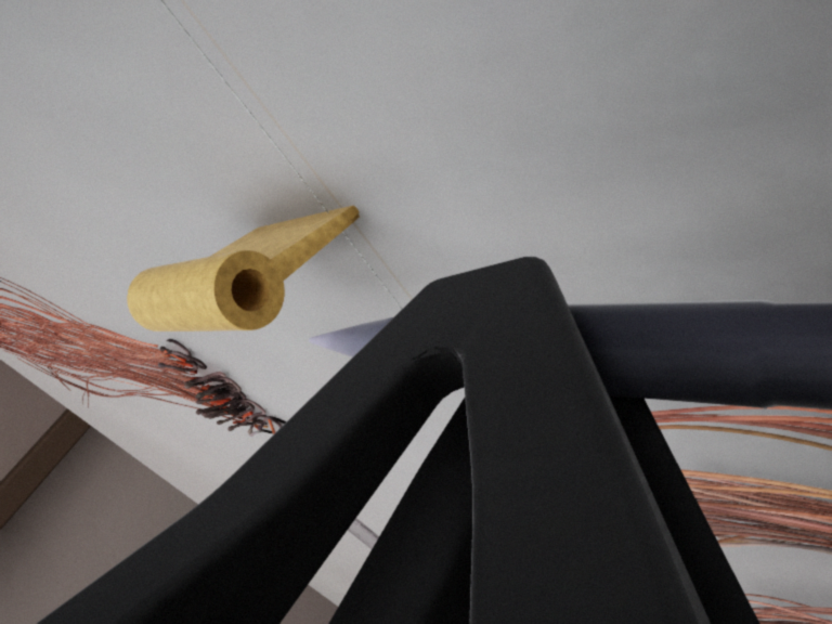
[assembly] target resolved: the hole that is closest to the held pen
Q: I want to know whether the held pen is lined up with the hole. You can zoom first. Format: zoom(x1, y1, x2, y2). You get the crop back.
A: zoom(80, 170, 390, 480)
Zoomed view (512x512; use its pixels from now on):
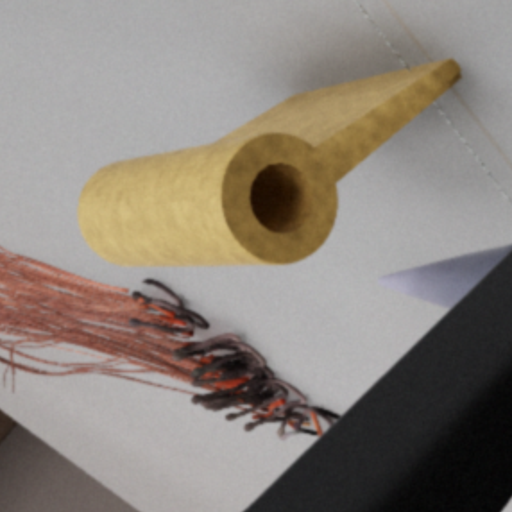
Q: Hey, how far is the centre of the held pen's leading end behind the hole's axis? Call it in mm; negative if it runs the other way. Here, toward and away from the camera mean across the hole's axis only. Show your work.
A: Leading end at (380, 281), hole at (282, 198)
Gap along the axis ≈ 31.1 mm
Pushed straight in, it lands at (214, 280)
Its miss has a component of 72.2 px toward the viewer
Scale that way ≈ 8.02 px/mm
Offset = 72.2 / 8.02 = 9.0 mm
Answer: -9.0
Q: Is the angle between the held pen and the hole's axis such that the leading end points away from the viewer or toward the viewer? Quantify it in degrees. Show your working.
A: If it were straight, the held pen would be seen about 36° from end-on
It's seen about 38° from end-on
Its back end leans 38 - 36 = 2° away from the viewer, so its leading end points toward the viewer
Answer: 2° toward
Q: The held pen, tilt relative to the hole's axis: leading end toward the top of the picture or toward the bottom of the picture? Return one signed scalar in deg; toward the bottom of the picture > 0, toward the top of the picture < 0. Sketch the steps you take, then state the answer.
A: Leading end at (380, 281)
10 mm back along its center line: (456, 283)
If it were straight, that would be at (452, 281)
The difference has a component of 2.8 px toward the bottom of the picture
At about 12.06 px/mm, that's 2.8 / 12.06 = 0.2 mm
Its back end leans asin(0.2 / 10) = 1° that way, so its leading end points toward the top of the picture
Answer: -1
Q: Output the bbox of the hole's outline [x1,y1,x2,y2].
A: [249, 162, 313, 234]
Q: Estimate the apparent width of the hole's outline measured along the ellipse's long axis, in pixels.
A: 71
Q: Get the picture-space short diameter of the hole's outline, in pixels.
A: 62
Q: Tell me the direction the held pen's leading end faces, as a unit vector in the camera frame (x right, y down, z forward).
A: [-0.74, 0.01, 0.67]
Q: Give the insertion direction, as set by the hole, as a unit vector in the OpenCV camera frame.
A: [-0.71, 0.03, 0.70]
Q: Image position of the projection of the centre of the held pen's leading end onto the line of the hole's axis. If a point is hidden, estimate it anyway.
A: (453, 180)
